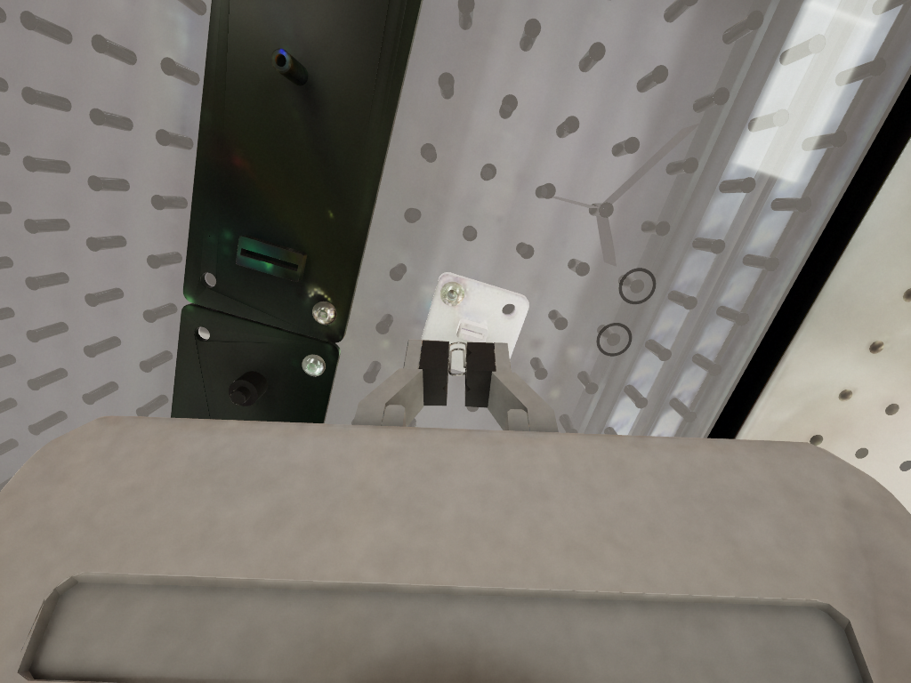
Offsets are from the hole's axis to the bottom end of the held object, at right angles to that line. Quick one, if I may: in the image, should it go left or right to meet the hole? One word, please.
right
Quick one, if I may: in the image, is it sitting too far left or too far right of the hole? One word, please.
left
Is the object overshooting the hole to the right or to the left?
left
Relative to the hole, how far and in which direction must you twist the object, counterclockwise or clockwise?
Twist it 22.3° clockwise.
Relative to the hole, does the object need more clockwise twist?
Yes.
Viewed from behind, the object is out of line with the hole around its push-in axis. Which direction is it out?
Counterclockwise
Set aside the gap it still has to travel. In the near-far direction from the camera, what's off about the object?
It's too far from the camera.
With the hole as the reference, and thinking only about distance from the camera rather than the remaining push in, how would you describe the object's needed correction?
Closer to the camera
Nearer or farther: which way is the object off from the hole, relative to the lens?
Farther
